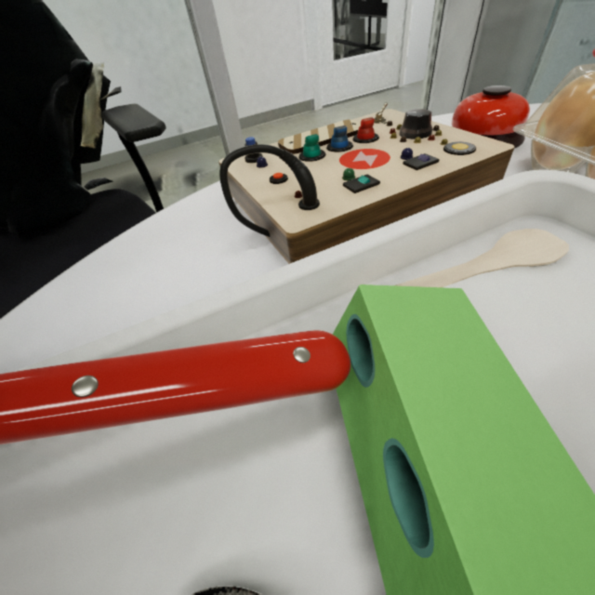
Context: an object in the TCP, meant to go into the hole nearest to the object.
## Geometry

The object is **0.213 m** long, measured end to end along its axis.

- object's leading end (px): (347, 355)
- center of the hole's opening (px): (359, 349)
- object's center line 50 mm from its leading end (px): (171, 381)
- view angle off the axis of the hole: 63°
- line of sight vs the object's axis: 60°
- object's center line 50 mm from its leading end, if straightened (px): (172, 360)
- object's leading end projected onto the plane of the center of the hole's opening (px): (354, 355)

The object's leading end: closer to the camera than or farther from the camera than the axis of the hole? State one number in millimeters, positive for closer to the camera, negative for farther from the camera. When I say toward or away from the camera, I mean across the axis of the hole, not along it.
-3.4

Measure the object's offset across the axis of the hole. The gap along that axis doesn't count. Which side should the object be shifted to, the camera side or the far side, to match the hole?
The camera side, 3.4 mm.

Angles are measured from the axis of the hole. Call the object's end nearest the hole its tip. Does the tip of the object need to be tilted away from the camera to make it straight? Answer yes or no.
no

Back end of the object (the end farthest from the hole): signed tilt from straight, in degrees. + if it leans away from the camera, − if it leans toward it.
-6°

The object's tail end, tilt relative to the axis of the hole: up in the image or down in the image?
down

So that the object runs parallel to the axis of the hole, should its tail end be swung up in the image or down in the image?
up
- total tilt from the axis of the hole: 8°
